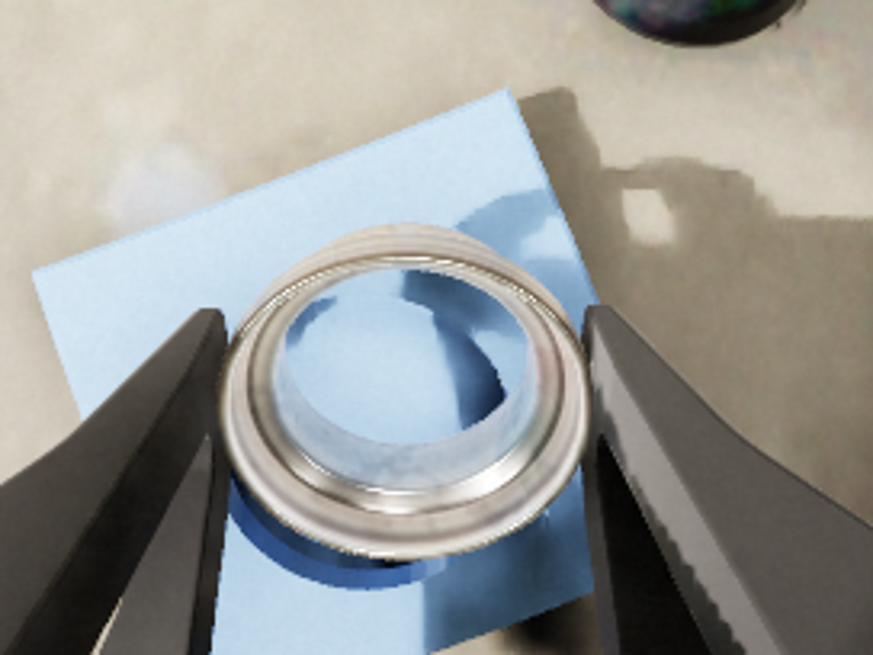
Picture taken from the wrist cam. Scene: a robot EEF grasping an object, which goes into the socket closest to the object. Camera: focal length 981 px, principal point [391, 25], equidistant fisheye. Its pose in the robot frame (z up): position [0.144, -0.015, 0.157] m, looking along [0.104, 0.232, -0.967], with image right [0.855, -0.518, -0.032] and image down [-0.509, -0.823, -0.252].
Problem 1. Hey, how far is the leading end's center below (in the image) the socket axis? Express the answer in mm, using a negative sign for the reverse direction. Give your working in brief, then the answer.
Leading end at [406, 344], socket at [361, 446]
Gap along the axis ≈ 18.9 mm
Pushed straight in, it lands at [408, 335]
Its miss has a component of 111.3 px toward the top of the picture
Scale that way ≈ 6.8 px/mm
Offset = 111.3 / 6.8 = 16.4 mm
=> -16.4
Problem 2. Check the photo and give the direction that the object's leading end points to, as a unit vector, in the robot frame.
[0.22, 0.38, -0.90]
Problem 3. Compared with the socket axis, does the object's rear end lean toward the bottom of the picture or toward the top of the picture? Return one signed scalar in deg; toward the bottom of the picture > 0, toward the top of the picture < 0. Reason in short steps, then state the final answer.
Leading end at [406, 344]
10 mm back along its center line: [405, 387]
If it were straight, that would be at [404, 350]
The difference has a component of 37.7 px toward the bottom of the picture
At about 8.54 px/mm, that's 37.7 / 8.54 = 4.4 mm
Its rear end leans asin(4.4 / 10) = 26° that way, so its leading end points toward the top of the picture
=> 26
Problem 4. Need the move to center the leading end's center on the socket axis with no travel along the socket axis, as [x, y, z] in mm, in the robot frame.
[-14.3, -10.5, 0.0]
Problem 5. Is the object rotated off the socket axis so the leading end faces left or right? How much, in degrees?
0 degrees
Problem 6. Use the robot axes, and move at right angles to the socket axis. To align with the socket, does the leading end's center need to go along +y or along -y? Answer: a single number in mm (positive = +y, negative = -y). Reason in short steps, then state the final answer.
Move right ≈ -6.8 mm, along [0.85, -0.52, 0.00]
Move toward the bottom of the picture ≈ 16.4 mm, along [-0.52, -0.85, 0.00]
y: -6.8 × -0.52 + 16.4 × -0.85 = -10.4 mm
=> -10.4
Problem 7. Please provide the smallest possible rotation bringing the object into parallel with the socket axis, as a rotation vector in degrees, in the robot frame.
[-23, 13, 0]
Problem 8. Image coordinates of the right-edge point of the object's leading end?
[542, 341]
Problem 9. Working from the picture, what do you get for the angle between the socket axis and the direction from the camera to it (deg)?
11 degrees
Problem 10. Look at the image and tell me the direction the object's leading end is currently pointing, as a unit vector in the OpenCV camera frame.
[0.02, -0.20, 0.98]
